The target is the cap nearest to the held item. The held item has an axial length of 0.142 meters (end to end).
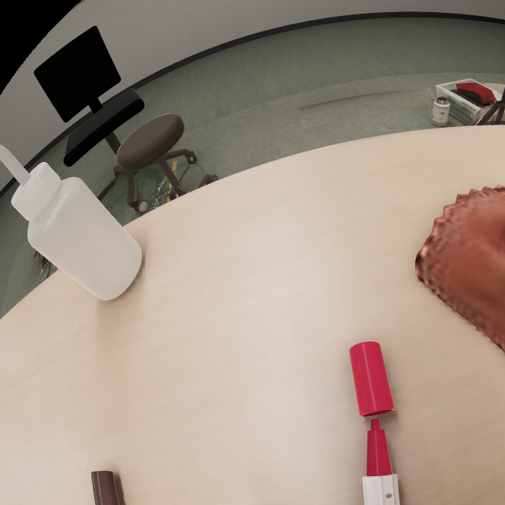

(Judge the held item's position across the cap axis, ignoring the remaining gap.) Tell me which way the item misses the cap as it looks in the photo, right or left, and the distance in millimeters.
Left, 2 millimeters
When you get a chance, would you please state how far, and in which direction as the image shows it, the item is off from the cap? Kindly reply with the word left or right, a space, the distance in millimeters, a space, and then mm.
left 2 mm
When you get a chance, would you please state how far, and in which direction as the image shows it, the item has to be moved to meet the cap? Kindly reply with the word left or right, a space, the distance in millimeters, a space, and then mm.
right 2 mm
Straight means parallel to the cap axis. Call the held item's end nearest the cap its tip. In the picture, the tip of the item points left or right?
right
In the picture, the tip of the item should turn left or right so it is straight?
left
